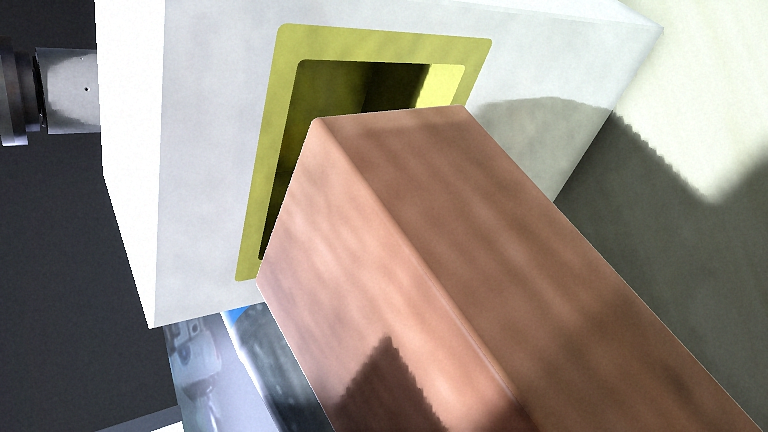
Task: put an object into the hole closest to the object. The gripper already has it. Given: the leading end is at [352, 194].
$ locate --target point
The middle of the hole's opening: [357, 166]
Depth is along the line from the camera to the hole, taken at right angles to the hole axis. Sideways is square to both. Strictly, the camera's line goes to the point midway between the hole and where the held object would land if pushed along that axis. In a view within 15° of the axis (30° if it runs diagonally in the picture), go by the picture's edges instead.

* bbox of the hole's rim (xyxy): [257, 59, 466, 260]
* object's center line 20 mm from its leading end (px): [414, 283]
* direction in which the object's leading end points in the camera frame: [-0.53, -0.73, 0.43]
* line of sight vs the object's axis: 61°
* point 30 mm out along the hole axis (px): [442, 279]
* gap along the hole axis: 9 mm
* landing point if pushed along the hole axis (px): [331, 165]

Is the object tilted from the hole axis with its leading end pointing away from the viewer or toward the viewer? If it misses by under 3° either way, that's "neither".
toward

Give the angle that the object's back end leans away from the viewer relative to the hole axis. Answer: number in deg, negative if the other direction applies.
9

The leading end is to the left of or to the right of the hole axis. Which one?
left

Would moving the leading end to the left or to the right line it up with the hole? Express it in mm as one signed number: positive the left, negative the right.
-4

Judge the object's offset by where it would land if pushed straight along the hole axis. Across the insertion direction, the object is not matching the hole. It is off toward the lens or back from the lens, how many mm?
Toward the lens, 5 mm.

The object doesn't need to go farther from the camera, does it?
Yes, it does.
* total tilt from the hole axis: 10°
